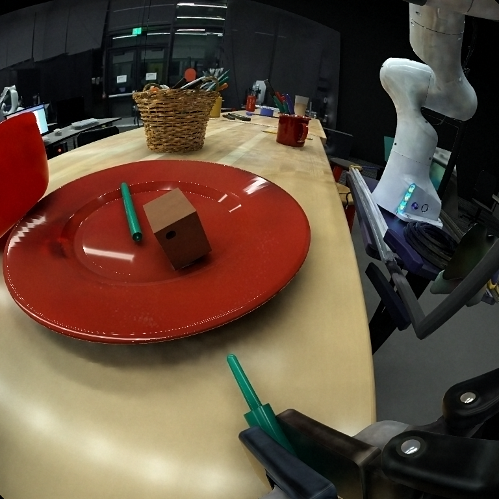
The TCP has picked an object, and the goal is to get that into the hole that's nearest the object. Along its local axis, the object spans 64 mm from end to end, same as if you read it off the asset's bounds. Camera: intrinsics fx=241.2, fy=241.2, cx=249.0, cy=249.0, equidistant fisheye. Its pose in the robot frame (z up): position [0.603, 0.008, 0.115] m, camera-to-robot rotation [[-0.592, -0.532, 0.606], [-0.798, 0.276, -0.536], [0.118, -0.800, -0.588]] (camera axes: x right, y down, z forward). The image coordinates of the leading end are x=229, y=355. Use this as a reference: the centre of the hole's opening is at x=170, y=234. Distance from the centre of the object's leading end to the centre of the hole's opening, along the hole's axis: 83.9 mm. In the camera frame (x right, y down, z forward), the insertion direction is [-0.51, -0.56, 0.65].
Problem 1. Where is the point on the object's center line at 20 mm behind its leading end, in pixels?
x=253, y=402
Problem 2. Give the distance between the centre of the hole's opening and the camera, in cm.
14.8 cm
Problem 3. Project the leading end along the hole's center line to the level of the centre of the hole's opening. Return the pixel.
x=165, y=237
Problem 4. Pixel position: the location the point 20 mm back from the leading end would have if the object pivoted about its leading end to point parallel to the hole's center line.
x=258, y=398
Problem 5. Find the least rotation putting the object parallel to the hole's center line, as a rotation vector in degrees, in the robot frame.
[1, 8, 3]
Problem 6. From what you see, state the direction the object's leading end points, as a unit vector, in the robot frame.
[0.98, -0.15, 0.14]
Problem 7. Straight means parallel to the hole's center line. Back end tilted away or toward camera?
away
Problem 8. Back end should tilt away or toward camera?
toward
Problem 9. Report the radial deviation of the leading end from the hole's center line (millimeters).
4
